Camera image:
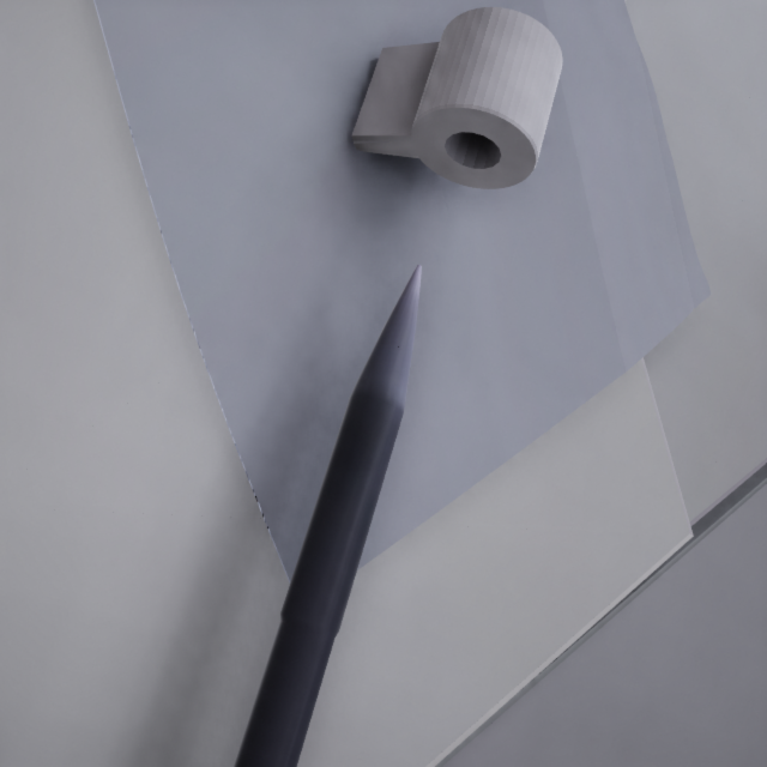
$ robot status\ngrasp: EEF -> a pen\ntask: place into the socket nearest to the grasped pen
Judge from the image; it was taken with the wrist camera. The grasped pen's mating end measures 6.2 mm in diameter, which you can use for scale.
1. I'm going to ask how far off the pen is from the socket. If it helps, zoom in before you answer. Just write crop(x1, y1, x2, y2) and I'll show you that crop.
crop(300, 120, 700, 520)
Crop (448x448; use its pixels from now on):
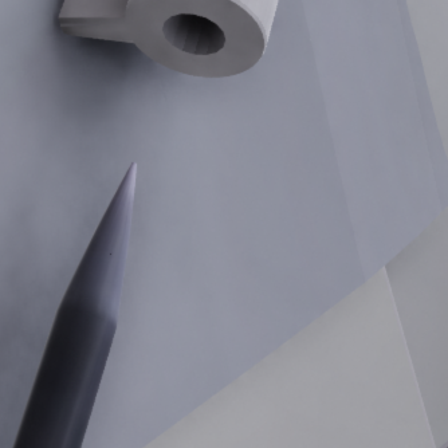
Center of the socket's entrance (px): (193, 34)
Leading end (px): (134, 163)
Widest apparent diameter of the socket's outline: 64 px
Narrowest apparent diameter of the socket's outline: 38 px
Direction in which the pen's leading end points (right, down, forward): [0.27, -0.91, 0.32]
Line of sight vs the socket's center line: 55°
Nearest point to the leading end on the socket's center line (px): (157, 158)
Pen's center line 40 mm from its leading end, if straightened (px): (58, 416)
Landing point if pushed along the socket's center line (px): (170, 43)
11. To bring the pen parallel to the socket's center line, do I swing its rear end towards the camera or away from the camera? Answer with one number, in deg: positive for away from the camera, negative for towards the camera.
0
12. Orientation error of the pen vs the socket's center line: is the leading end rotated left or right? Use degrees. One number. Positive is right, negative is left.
0
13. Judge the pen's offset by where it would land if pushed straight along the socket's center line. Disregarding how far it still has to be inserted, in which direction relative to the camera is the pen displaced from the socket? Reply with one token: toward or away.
away
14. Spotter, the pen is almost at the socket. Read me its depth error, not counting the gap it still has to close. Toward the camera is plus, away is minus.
-4 mm
